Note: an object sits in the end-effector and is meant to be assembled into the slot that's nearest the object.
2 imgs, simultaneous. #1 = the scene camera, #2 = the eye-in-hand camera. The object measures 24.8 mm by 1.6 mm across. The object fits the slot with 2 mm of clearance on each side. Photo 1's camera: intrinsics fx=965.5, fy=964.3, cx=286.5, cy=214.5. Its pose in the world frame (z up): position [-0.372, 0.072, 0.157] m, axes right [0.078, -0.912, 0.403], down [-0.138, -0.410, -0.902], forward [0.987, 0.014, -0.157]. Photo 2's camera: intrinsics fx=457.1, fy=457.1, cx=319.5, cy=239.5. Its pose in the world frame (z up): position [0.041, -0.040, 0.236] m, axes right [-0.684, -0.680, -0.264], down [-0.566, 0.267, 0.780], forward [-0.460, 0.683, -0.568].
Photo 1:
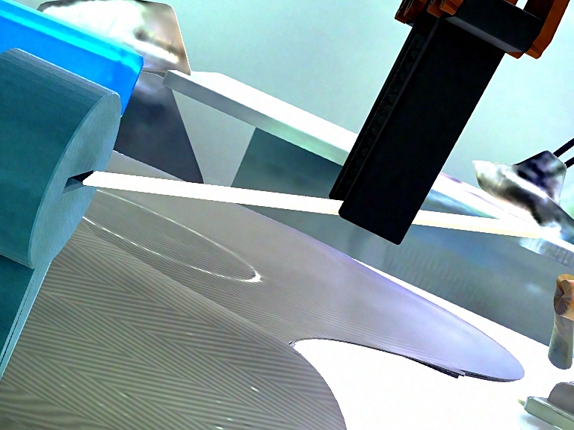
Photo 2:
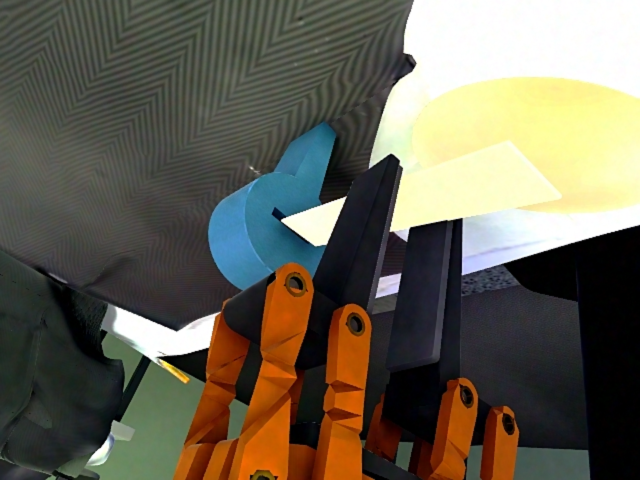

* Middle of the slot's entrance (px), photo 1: (78, 181)
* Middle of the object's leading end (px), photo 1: (88, 177)
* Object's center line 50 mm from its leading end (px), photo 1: (241, 195)
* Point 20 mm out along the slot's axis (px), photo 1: (133, 206)
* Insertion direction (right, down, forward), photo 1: [-0.91, -0.41, 0.02]
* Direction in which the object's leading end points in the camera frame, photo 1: [-0.99, -0.12, -0.07]
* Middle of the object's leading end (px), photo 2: (299, 232)
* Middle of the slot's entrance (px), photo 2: (291, 226)
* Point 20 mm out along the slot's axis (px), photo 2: (316, 215)
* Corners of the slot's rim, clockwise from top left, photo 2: (274, 206), (311, 236), (308, 244), (271, 214)
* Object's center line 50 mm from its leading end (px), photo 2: (347, 220)
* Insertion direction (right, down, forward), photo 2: [-0.68, 0.26, 0.68]
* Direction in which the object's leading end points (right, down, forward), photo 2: [-0.48, 0.10, 0.87]
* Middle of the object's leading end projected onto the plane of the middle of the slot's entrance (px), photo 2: (294, 234)
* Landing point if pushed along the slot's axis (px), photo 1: (78, 173)

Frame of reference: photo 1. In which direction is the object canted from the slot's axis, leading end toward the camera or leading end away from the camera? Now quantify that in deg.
Toward, 4°

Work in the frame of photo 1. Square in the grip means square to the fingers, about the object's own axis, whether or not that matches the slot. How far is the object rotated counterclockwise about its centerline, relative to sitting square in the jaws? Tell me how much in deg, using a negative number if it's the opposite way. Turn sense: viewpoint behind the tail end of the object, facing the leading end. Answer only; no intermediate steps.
-1

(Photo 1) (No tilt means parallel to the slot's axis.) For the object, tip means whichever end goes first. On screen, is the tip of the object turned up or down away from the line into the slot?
down

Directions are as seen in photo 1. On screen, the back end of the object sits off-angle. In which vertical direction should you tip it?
Down

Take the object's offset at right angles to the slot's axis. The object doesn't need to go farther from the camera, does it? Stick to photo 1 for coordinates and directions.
Yes, it does.

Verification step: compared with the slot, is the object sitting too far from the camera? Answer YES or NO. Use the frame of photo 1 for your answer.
NO

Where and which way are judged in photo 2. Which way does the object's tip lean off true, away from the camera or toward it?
Away

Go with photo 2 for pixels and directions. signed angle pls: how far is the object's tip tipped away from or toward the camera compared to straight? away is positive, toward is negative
+18°
